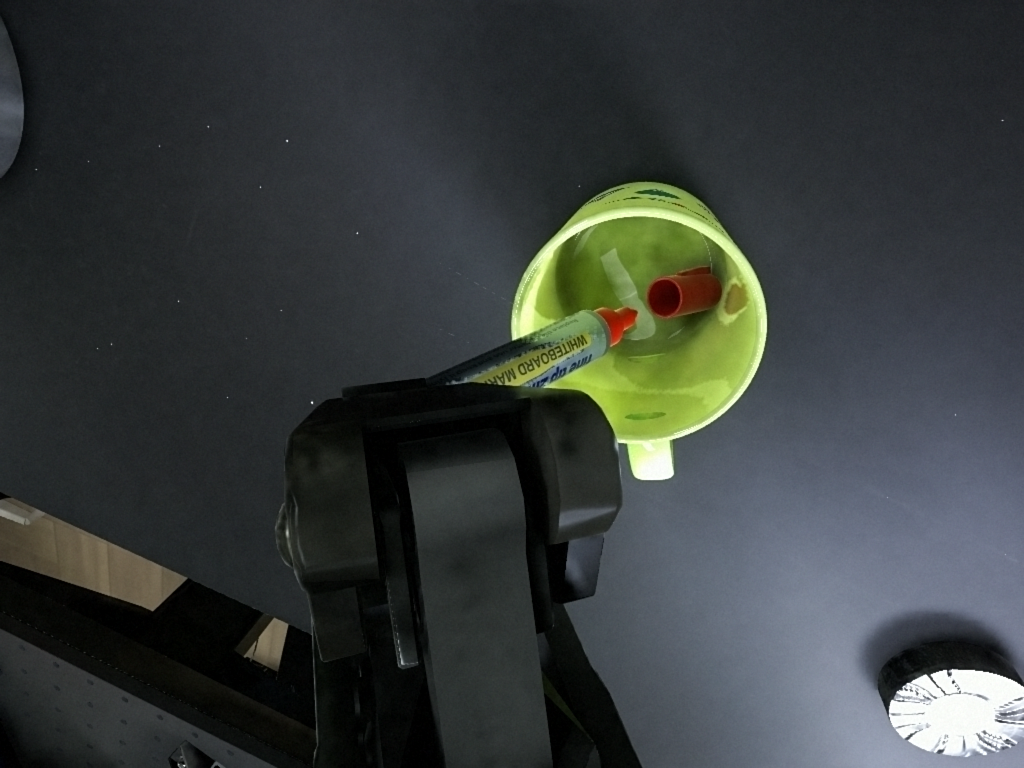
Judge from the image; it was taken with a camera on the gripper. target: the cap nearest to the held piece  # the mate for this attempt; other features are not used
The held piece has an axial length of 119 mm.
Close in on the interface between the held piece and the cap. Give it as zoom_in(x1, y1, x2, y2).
zoom_in(570, 230, 770, 430)
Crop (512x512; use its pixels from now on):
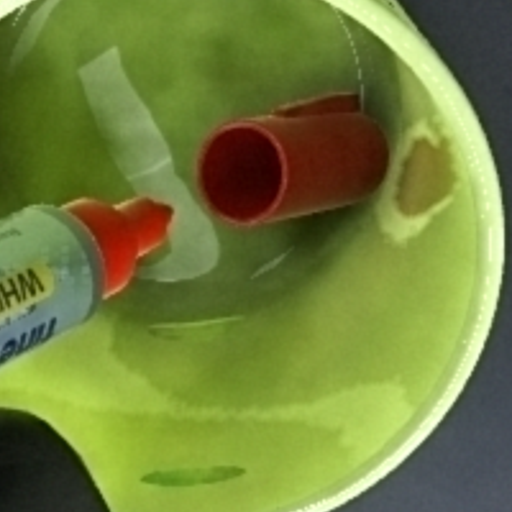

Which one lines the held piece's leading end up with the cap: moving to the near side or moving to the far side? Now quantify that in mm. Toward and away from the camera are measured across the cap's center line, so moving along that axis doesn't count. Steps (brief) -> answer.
Leading end at (170, 210), cap at (240, 173)
Gap along the axis ≈ 30.5 mm
Pushed straight in, it lands at (283, 190)
Its miss has a component of 40.2 px to the near side
Scale that way ≈ 5.33 px/mm
Offset = 40.2 / 5.33 = 7.5 mm
So: far side, 7.5 mm

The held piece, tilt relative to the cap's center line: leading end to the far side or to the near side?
near side

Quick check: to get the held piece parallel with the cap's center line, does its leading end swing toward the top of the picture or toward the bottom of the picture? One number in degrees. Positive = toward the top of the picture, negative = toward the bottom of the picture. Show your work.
Leading end at (170, 210)
30 mm back along its center line: (40, 272)
If it were straight, that would be at (37, 233)
The difference has a component of 39.7 px toward the bottom of the picture
At about 7.36 px/mm, that's 39.7 / 7.36 = 5.4 mm
Its back end leans asin(5.4 / 30) = 10° that way, so its leading end points toward the top of the picture
So: -10

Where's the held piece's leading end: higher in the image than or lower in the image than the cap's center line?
lower

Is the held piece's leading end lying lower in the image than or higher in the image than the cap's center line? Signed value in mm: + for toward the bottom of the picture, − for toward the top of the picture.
3.9

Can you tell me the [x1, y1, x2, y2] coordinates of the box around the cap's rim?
[202, 127, 281, 218]

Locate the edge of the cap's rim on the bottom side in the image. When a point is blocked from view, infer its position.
(247, 218)

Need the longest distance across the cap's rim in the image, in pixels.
92 px

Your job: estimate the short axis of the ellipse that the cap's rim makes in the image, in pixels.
78 px

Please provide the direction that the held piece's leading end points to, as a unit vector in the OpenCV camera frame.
[0.72, -0.36, 0.59]
